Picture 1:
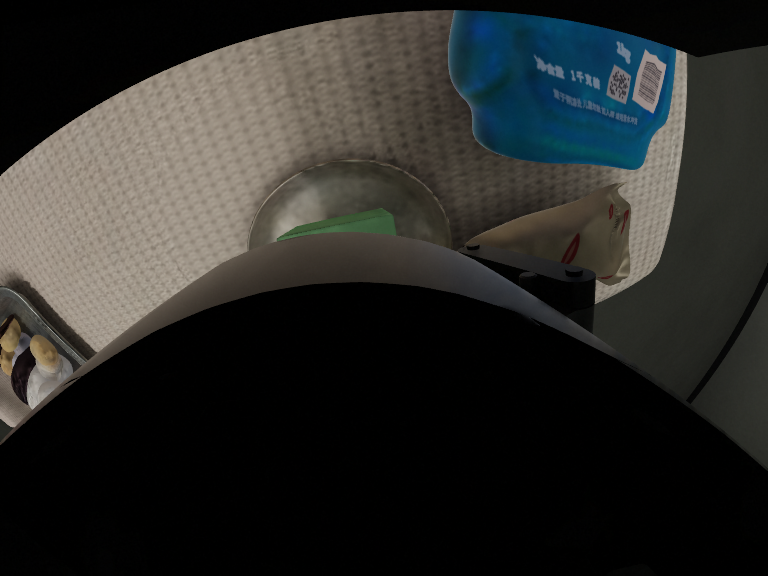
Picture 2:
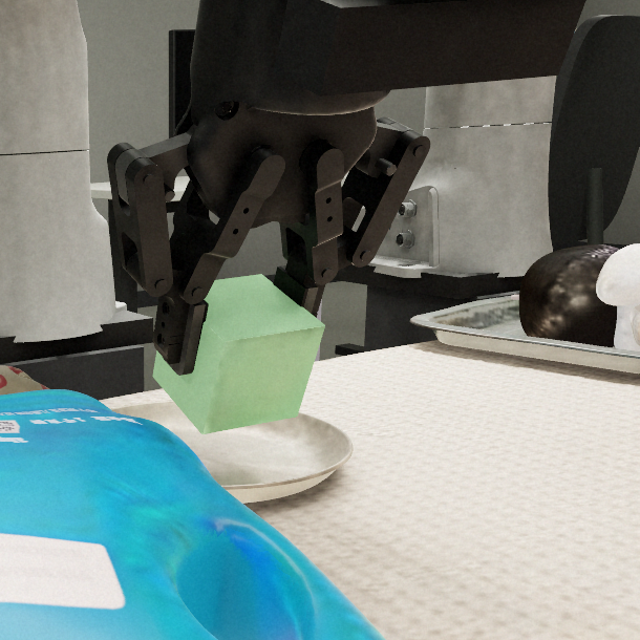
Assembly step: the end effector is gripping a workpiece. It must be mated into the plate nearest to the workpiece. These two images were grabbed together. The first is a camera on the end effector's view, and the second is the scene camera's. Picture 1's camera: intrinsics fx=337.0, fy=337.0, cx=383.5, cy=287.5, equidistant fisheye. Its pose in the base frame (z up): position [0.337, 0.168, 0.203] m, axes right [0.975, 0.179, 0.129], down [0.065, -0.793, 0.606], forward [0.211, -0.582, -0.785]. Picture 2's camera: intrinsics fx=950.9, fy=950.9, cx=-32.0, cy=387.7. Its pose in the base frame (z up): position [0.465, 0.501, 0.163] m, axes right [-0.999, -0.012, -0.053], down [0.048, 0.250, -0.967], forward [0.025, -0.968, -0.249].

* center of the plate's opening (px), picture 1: (351, 262)
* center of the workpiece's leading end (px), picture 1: (347, 258)
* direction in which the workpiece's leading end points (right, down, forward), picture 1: [-0.10, -0.30, 0.95]
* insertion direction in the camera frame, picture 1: [-0.13, -0.61, 0.79]
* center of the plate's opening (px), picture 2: (201, 436)
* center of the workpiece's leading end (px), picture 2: (223, 396)
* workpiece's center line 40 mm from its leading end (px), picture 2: (238, 323)
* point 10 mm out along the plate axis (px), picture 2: (202, 417)
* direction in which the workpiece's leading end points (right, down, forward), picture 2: [-0.03, 0.83, 0.56]
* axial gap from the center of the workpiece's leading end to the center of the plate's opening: 25.3 mm
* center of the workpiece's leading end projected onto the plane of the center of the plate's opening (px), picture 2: (222, 447)
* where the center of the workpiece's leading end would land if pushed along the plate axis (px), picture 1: (345, 237)
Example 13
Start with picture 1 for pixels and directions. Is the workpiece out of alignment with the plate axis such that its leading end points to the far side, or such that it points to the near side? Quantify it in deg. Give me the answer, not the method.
far side, 20.2 degrees
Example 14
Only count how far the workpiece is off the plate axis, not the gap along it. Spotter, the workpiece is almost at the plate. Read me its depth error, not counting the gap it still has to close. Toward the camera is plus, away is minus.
+18.8 mm
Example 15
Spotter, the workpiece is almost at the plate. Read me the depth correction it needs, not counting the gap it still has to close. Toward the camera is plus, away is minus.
-18.8 mm
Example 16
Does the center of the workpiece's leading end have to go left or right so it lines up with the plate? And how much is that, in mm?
right, 2.1 mm
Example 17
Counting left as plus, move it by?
-2.1 mm
